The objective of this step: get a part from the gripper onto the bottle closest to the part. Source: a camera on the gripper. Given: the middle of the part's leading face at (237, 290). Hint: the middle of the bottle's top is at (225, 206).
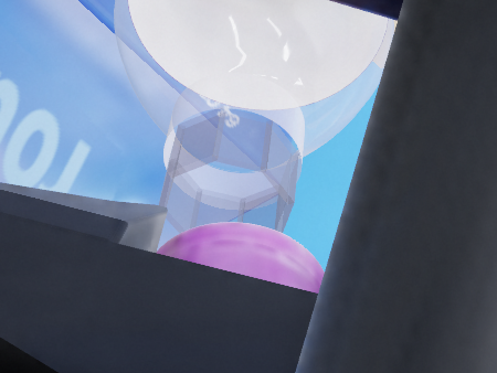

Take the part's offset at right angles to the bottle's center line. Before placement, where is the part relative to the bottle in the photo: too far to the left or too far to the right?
It's too far to the right.
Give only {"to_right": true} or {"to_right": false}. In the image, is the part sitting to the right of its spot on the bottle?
{"to_right": true}
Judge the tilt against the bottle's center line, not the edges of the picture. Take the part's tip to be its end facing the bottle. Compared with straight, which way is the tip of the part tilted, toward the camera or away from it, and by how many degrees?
Away from the camera, 5°
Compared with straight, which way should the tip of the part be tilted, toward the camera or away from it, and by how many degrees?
Toward the camera, 5°
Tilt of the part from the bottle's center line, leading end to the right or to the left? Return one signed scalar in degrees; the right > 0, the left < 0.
0
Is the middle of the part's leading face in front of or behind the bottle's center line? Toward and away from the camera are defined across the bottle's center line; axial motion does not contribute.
In front
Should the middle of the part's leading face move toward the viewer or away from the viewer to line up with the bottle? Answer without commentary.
Away
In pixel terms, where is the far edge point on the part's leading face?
(227, 351)
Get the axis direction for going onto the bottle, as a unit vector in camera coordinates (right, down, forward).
[0.01, -0.66, 0.75]
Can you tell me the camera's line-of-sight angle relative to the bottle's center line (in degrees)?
46 degrees
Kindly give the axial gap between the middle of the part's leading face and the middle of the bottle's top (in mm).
20.7 mm
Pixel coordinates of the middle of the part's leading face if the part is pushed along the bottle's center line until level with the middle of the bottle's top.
(249, 200)
